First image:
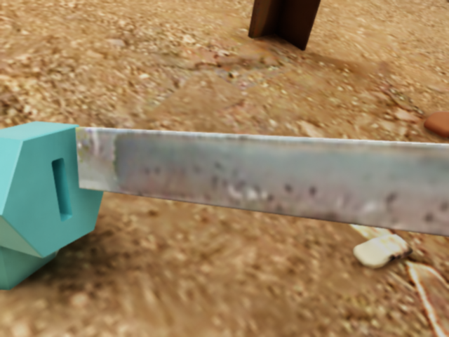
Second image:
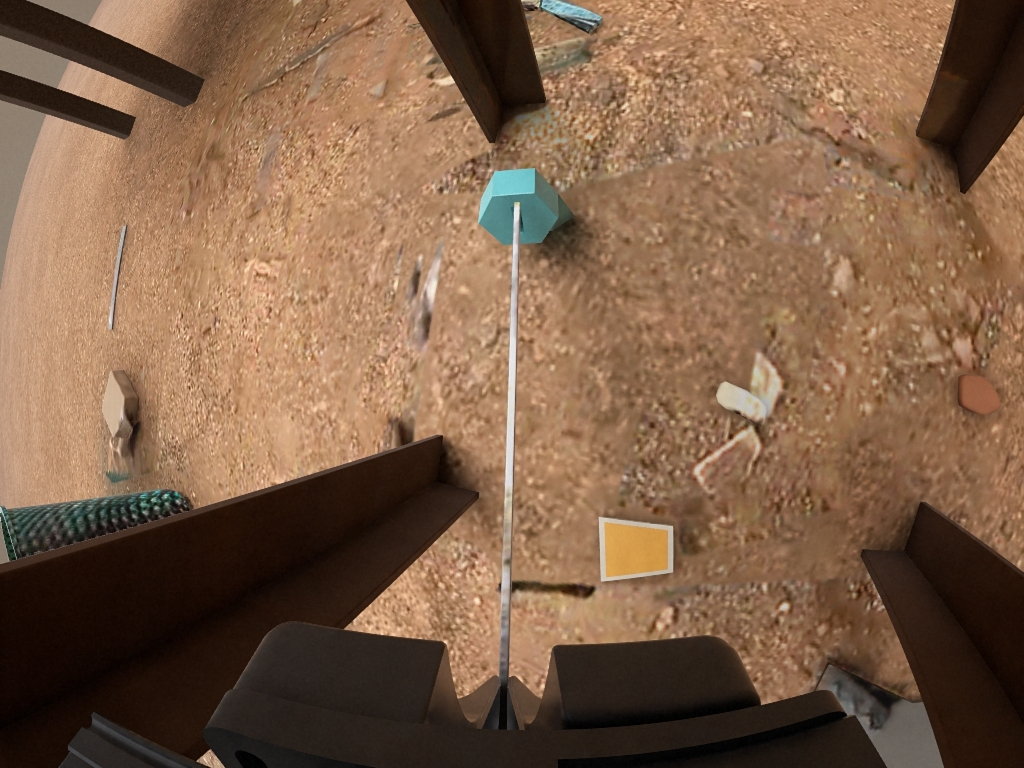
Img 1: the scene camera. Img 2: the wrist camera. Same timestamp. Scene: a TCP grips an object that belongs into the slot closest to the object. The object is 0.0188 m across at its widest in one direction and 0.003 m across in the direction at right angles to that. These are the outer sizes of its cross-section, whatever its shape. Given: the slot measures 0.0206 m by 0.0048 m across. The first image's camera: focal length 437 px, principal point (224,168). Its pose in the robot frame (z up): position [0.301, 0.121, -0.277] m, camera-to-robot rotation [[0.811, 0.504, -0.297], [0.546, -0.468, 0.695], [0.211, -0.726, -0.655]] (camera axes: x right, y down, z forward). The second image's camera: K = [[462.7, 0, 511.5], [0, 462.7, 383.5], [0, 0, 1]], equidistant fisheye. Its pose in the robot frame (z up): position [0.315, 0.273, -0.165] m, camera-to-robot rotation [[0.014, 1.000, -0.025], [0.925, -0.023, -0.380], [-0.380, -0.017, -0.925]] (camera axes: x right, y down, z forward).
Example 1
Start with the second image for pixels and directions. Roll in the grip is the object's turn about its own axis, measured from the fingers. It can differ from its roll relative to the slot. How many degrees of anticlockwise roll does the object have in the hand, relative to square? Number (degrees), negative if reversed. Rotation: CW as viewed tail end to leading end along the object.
1

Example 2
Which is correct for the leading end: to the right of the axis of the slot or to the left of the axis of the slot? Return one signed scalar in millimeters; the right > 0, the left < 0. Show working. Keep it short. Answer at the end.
Leading end at (517,215), slot at (517,220)
Gap along the axis ≈ 8.5 mm
Pushed straight in, it lands at (517,205)
Its miss has a component of 0.9 px to the left
Scale that way ≈ 1.89 px/mm
Offset = 0.9 / 1.89 = 0.5 mm
Final answer: -0.5

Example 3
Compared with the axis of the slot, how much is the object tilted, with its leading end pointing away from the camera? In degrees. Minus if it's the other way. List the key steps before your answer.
If it were straight, the object would be seen about 43° from end-on
It's seen about 41° from end-on
Its tail end leans 43 - 41 = 2° nearer to the camera, so its leading end points further from the camera
Final answer: 2

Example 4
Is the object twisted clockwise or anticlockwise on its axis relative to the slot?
Clockwise

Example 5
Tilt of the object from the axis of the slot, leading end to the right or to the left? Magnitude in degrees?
1° left

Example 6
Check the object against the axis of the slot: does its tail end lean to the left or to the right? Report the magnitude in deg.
1° right

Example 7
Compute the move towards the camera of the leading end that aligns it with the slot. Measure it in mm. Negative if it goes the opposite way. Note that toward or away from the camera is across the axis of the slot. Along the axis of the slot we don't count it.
-11.4
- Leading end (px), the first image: (80,157)
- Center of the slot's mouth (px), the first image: (62,190)
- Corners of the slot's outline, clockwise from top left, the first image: (51,161), (63,157), (72,216), (61,222)
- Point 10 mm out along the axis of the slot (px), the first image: (85,194)
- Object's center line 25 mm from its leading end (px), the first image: (145,163)
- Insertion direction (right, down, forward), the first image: [-0.88, -0.11, 0.46]
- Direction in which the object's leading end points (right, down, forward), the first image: [-0.89, -0.08, 0.45]
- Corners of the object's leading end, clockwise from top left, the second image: (514,201), (520,201), (520,229), (514,229)
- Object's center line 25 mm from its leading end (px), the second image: (516,250)
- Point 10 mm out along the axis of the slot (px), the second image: (517,233)
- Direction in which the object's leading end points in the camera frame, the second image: [0.03, -0.88, 0.47]
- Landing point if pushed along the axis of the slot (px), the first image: (60,155)
